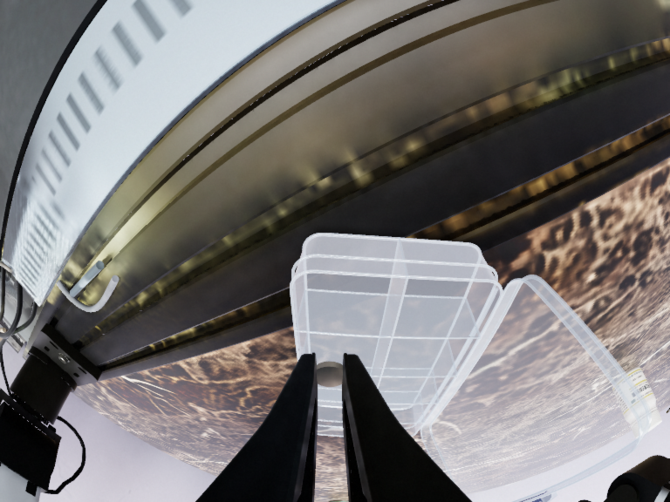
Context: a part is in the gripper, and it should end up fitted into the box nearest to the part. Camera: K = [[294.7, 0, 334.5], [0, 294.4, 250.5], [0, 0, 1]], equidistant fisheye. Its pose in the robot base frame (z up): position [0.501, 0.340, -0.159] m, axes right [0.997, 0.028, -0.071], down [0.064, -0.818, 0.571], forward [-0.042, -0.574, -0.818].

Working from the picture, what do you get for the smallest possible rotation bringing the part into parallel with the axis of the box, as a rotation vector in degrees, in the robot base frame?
[8, -4, 0]
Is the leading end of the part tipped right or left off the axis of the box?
Left
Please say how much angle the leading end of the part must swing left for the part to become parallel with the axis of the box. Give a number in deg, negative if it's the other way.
-3.5
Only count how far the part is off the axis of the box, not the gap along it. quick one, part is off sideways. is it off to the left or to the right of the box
to the left
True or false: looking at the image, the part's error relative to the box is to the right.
False
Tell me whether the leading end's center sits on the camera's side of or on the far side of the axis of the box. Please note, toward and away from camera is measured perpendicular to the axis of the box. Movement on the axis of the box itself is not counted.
Camera's side
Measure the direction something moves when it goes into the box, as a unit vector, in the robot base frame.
[0.00, 0.00, -1.00]
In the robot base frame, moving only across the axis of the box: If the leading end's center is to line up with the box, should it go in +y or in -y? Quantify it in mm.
-y, 18.8 mm
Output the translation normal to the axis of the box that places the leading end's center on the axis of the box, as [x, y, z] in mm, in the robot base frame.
[3.9, -18.8, 0.0]
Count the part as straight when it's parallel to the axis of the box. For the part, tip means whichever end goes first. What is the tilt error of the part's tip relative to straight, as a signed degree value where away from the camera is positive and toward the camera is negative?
+7.7°
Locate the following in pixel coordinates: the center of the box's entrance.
[339, 389]
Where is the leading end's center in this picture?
[329, 369]
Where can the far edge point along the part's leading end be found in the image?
[329, 379]
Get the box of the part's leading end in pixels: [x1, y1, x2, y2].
[313, 358, 346, 379]
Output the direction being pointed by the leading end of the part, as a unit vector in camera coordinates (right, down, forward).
[0.00, -0.46, 0.89]
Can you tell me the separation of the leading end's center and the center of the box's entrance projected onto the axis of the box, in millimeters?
2.1 mm
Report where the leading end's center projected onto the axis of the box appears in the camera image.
[338, 393]
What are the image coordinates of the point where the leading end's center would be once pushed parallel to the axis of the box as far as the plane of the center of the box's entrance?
[330, 364]
